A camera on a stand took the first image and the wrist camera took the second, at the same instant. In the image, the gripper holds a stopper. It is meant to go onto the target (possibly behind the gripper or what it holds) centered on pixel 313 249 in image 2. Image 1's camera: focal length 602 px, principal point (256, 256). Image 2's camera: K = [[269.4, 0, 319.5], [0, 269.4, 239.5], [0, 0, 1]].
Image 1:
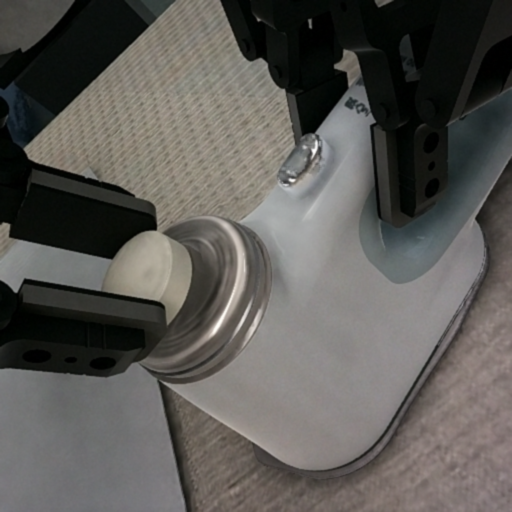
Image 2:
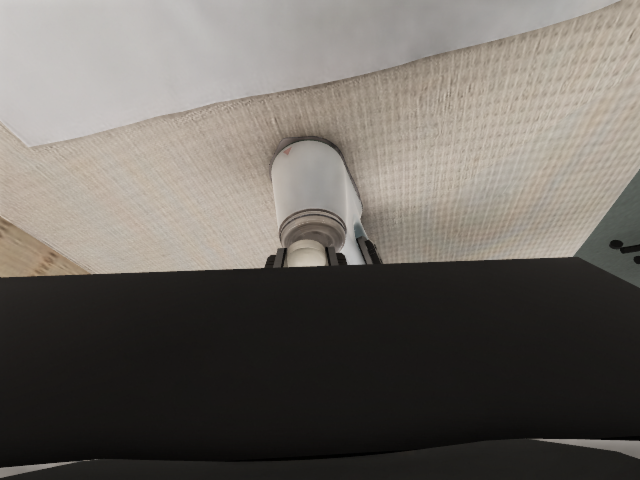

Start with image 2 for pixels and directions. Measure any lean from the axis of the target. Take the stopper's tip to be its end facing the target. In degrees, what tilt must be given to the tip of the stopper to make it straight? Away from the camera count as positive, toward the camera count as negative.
-5°

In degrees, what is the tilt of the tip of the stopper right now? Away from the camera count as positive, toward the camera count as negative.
+5°

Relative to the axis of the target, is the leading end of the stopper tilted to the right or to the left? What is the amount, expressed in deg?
0°
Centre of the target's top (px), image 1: (163, 277)
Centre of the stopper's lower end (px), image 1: (154, 288)
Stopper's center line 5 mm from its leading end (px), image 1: (141, 282)
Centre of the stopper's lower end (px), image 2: (306, 253)
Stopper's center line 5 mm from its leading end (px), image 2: (306, 258)
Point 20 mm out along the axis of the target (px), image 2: (315, 270)
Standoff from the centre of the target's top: 4.2 mm
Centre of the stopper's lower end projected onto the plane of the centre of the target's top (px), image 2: (306, 249)
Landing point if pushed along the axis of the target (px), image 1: (164, 293)

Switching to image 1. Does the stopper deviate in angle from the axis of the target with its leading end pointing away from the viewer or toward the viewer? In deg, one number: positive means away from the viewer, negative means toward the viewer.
-3
